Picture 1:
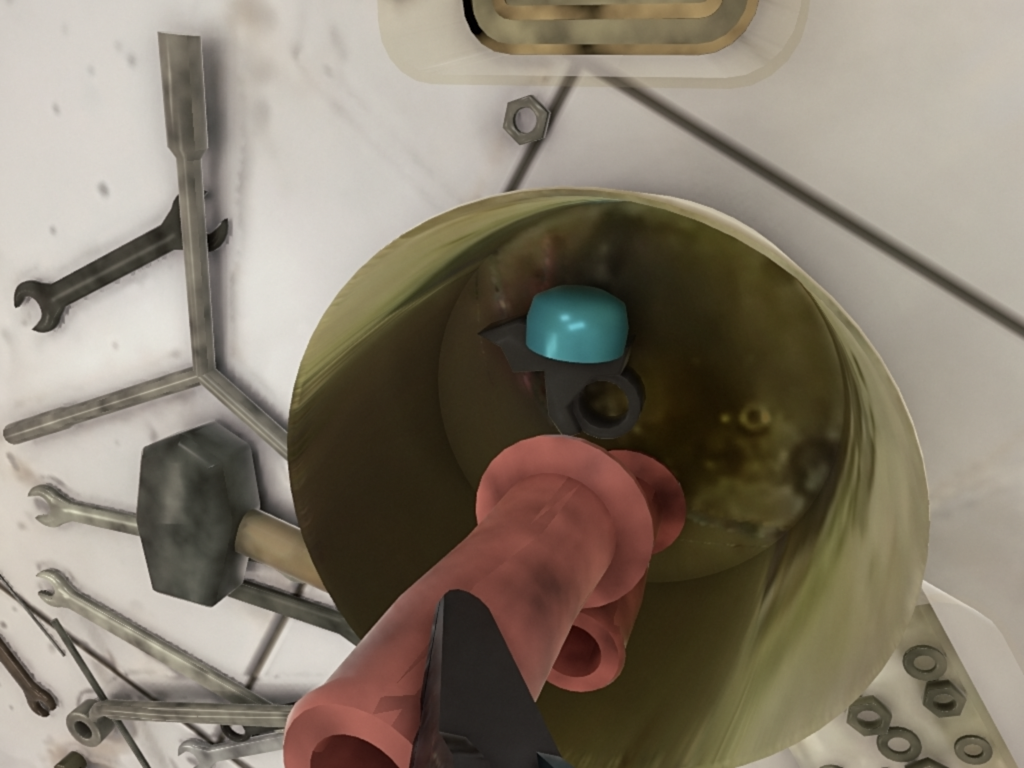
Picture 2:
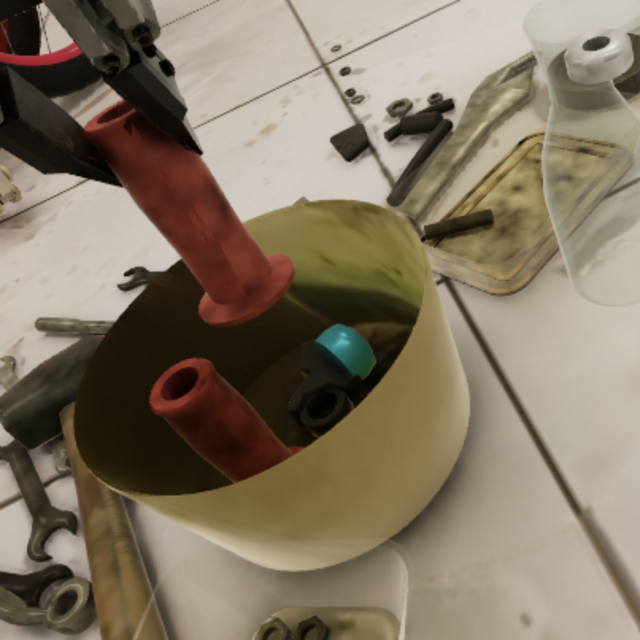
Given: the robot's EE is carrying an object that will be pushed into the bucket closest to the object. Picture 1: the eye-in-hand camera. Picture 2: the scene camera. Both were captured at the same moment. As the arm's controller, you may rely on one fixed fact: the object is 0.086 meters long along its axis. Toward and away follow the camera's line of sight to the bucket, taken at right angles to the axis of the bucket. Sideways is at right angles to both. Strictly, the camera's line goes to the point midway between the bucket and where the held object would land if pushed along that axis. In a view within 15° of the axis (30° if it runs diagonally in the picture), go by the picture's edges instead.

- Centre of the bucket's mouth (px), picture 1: (568, 518)
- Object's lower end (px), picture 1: (564, 519)
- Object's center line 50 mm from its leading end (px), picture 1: (474, 638)
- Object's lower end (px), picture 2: (249, 291)
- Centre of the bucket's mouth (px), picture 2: (250, 323)
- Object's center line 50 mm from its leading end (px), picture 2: (179, 195)
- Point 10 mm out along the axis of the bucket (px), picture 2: (237, 308)
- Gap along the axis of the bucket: 13.7 mm
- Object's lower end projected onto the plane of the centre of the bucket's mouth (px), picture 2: (265, 313)
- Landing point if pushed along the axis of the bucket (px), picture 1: (578, 492)
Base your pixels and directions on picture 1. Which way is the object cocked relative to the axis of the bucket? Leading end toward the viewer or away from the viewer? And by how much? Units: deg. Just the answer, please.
Away, 1°
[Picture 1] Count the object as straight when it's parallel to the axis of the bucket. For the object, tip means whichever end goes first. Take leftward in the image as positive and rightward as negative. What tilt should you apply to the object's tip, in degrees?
5°
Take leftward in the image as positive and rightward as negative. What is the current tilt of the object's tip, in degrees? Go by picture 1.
-5°
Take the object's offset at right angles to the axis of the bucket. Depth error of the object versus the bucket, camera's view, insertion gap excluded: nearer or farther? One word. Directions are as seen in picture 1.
nearer
